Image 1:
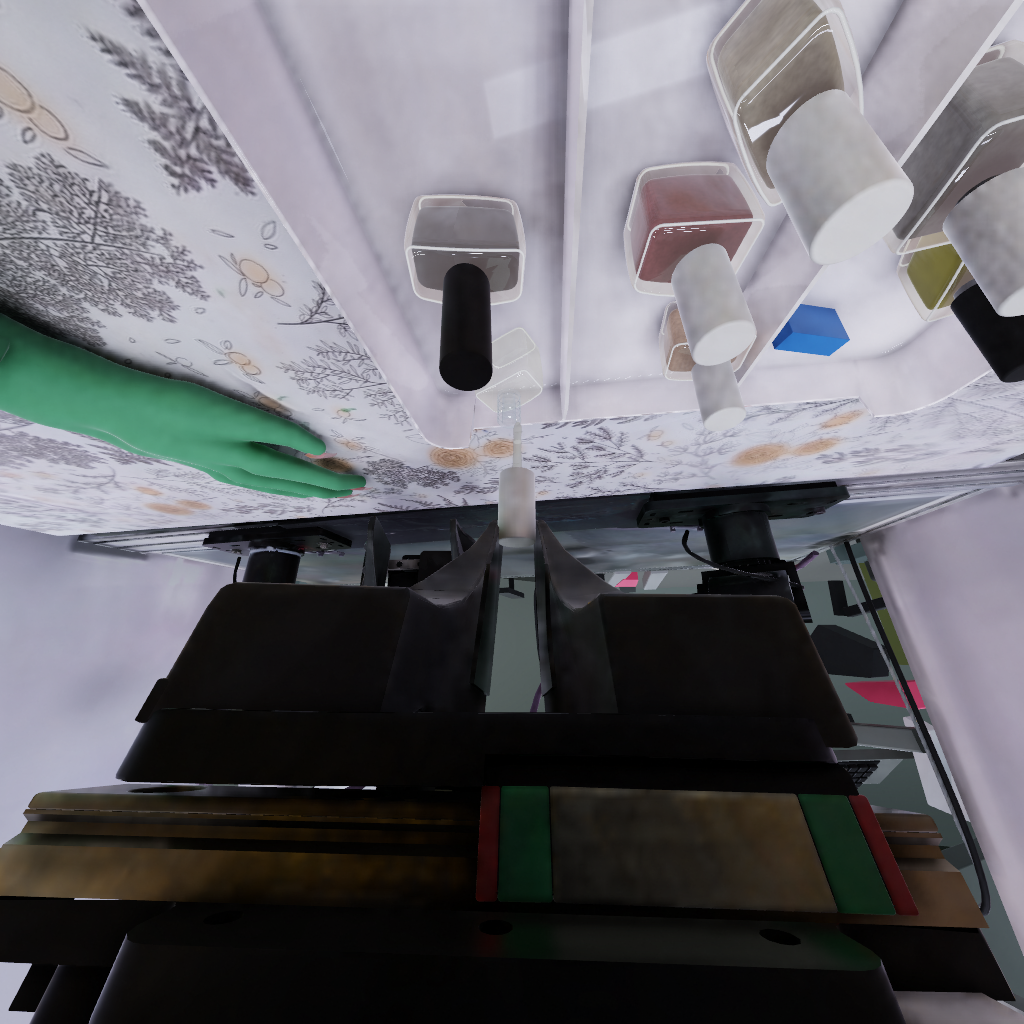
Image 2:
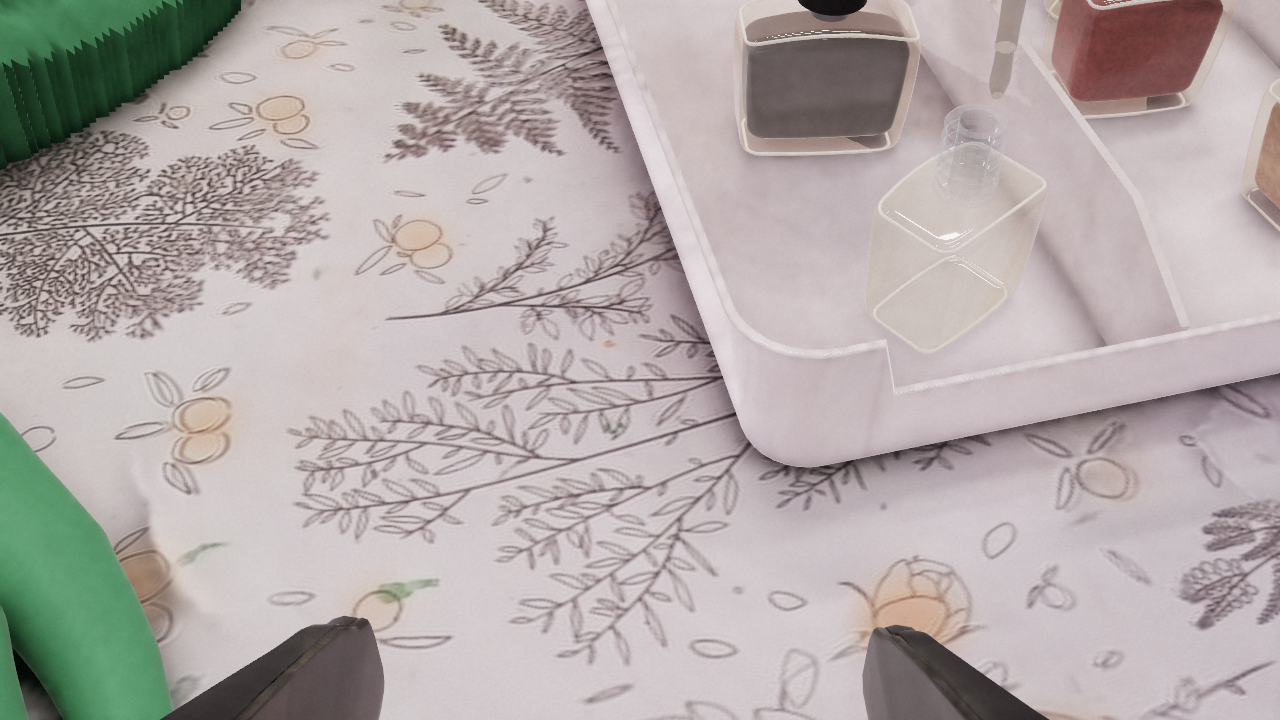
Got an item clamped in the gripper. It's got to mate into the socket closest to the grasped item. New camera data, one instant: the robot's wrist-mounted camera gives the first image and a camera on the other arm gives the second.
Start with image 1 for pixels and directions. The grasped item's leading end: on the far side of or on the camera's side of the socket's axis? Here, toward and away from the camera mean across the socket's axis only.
Camera's side
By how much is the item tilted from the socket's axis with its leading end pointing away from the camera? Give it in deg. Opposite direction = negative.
0.5
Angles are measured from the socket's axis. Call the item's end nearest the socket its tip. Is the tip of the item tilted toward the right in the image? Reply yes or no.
yes
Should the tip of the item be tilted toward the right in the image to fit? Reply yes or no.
no
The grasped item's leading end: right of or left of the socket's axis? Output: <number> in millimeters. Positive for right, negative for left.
3.9
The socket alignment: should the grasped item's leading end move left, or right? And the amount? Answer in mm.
3.9 mm left
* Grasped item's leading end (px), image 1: (517, 423)
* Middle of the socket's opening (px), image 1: (509, 422)
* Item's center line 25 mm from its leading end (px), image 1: (517, 471)
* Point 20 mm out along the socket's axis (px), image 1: (509, 459)
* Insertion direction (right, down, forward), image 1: [-0.01, -0.93, 0.35]
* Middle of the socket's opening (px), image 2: (978, 121)
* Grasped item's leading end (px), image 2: (997, 95)
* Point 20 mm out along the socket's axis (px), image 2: (998, 23)
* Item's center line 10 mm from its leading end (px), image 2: (1005, 47)
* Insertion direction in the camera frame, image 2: [0.02, 0.67, 0.74]
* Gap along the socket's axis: 2.8 mm
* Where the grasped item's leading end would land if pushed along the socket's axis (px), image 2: (994, 108)
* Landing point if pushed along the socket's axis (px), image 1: (517, 418)
